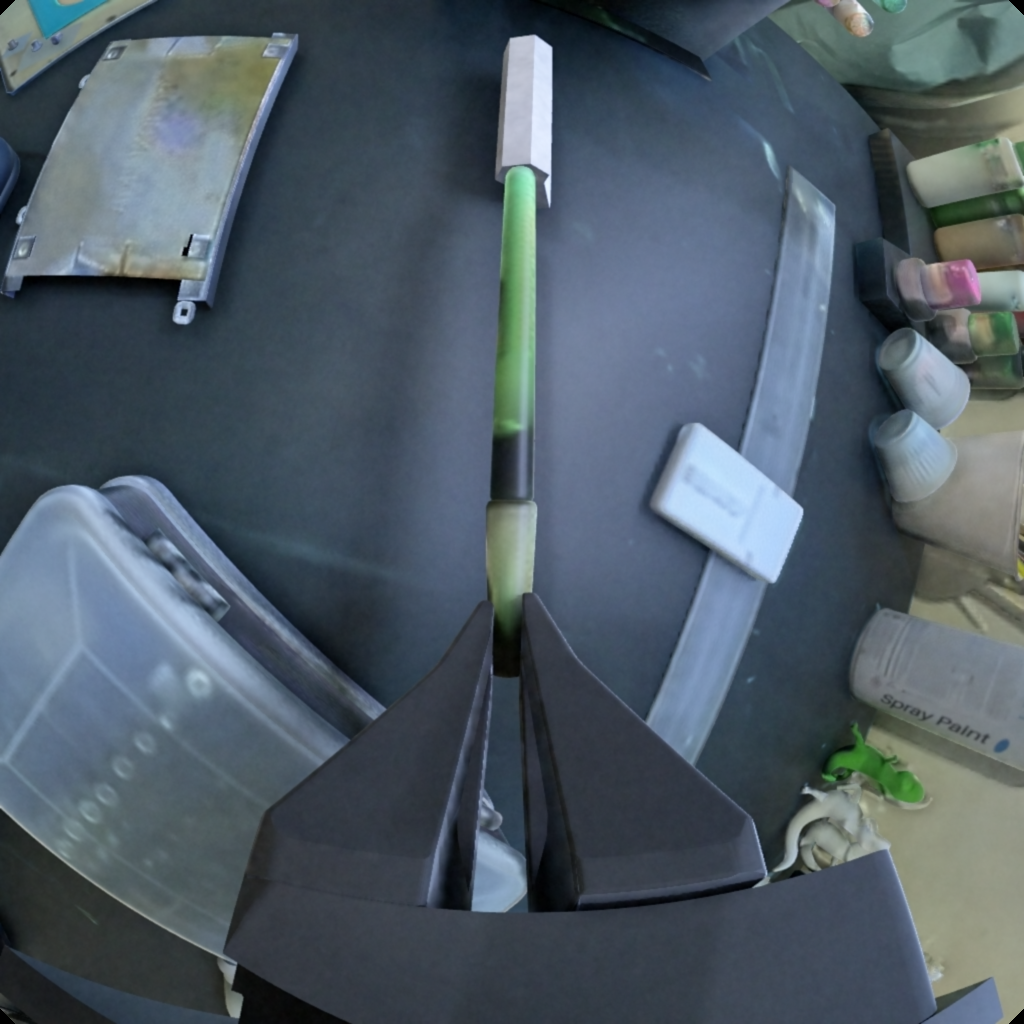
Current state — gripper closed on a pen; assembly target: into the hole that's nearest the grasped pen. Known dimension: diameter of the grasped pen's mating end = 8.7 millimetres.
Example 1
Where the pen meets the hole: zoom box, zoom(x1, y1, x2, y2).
zoom(390, 100, 580, 290)
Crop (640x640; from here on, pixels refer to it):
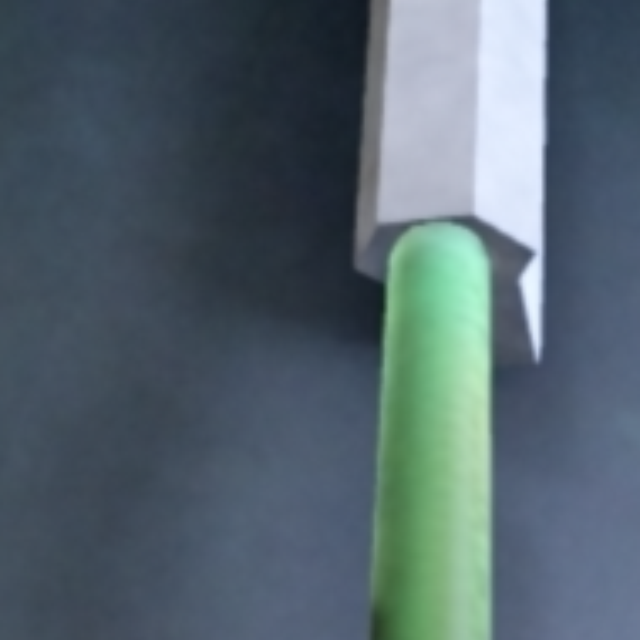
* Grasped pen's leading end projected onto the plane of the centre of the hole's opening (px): (441, 209)
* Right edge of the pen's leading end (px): (486, 244)
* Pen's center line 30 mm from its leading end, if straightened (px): (426, 559)
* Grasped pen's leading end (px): (440, 242)
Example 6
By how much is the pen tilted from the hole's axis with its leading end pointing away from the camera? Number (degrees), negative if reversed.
7.2
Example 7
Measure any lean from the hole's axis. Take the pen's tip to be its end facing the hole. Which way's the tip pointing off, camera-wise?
Away from the camera.
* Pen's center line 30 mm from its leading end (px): (431, 538)
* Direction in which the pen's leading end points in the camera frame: [0.03, -1.00, 0.01]
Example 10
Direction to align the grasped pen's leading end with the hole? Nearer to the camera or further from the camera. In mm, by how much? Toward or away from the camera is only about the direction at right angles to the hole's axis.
Further, 8.3 mm
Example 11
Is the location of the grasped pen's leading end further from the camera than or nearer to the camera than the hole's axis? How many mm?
Nearer, 8.3 mm
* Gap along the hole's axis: 3.5 mm
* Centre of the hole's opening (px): (446, 260)
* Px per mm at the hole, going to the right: 11.6
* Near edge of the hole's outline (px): (447, 232)
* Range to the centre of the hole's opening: 15.5 cm
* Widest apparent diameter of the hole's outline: 108 px
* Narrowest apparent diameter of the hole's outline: 53 px
